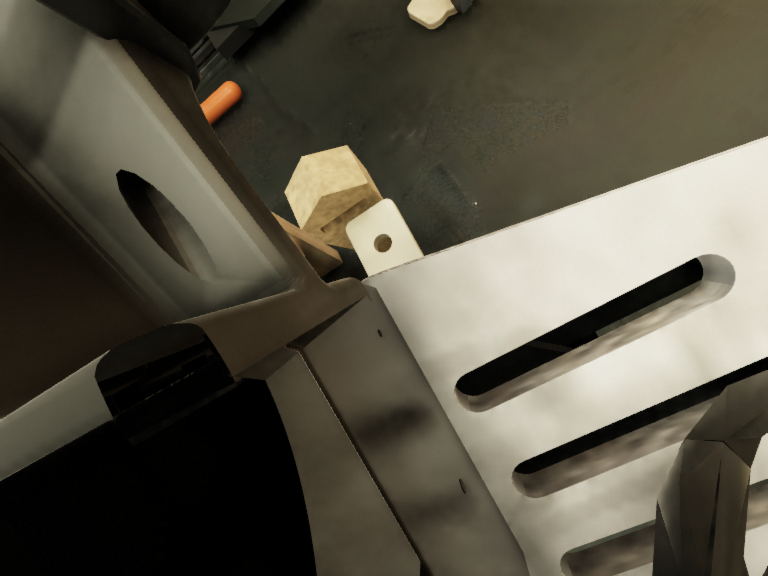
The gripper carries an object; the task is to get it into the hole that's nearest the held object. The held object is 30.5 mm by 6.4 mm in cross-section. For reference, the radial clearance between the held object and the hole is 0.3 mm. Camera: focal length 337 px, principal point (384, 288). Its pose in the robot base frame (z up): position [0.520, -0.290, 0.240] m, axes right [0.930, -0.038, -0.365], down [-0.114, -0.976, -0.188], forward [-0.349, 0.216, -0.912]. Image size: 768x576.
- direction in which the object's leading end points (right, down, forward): [-0.44, -0.86, 0.27]
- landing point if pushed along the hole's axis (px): (364, 205)
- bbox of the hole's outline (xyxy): [319, 197, 370, 233]
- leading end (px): (367, 211)

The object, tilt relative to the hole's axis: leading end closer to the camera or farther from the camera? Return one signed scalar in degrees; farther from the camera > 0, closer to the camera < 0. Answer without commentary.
-4

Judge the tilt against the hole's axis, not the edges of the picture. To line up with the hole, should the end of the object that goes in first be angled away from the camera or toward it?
away
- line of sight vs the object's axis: 62 degrees

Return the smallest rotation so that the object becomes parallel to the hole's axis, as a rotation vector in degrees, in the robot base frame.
[-4, -2, 1]
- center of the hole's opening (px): (344, 216)

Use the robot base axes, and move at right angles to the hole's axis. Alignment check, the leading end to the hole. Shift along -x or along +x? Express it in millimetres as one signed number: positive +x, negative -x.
-11

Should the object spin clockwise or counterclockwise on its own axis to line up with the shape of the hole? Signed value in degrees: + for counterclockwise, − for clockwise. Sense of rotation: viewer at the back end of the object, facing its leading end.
1
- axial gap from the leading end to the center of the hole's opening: 5 mm

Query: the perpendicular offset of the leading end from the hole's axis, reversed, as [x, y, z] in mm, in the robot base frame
[-10.9, -5.0, 2.1]
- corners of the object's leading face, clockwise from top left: (344, 223), (386, 195), (390, 200), (349, 226)
